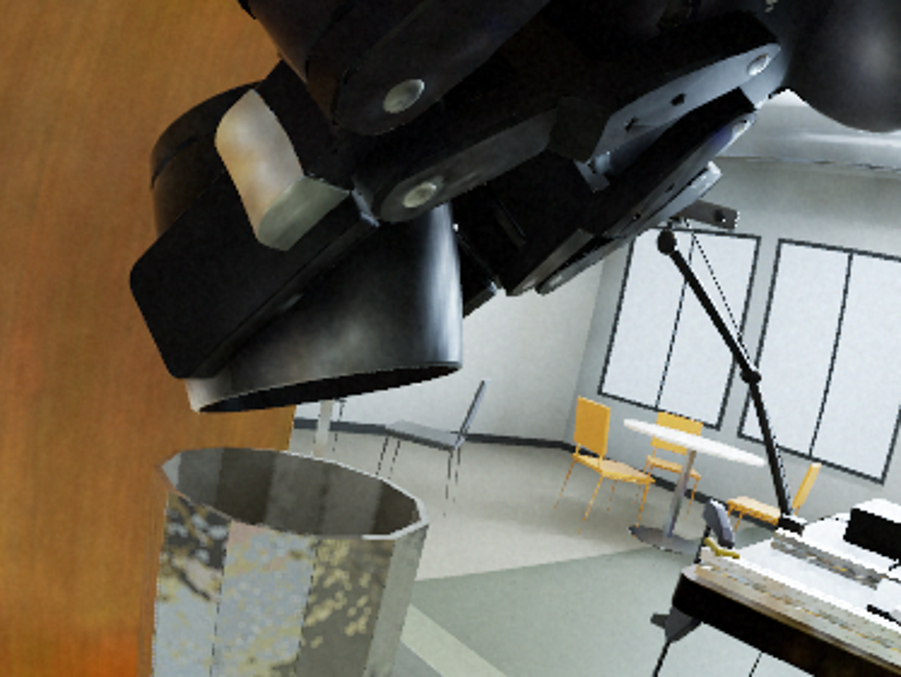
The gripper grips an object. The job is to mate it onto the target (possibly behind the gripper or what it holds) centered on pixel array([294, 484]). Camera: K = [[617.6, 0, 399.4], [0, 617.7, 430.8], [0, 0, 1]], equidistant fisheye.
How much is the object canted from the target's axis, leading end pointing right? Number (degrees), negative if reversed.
+21
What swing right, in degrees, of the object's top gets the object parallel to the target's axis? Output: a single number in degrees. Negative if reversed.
+21
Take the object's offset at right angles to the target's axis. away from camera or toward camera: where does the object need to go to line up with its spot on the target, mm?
toward camera, 7.6 mm
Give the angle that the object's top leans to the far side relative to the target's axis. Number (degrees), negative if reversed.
+13
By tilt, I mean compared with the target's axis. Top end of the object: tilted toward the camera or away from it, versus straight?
Away
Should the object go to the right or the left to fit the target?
It should go to the left.
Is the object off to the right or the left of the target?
It's off to the right.
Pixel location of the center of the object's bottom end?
(329, 392)
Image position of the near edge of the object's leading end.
(320, 380)
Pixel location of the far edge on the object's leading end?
(334, 400)
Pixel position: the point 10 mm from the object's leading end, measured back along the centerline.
(320, 340)
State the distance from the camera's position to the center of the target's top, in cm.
11.1 cm
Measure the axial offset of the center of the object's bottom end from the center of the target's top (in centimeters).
1.64
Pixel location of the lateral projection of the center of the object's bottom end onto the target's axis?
(311, 394)
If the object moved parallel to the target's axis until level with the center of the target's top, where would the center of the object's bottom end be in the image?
(312, 476)
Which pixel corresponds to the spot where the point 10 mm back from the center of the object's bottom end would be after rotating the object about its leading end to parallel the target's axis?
(340, 340)
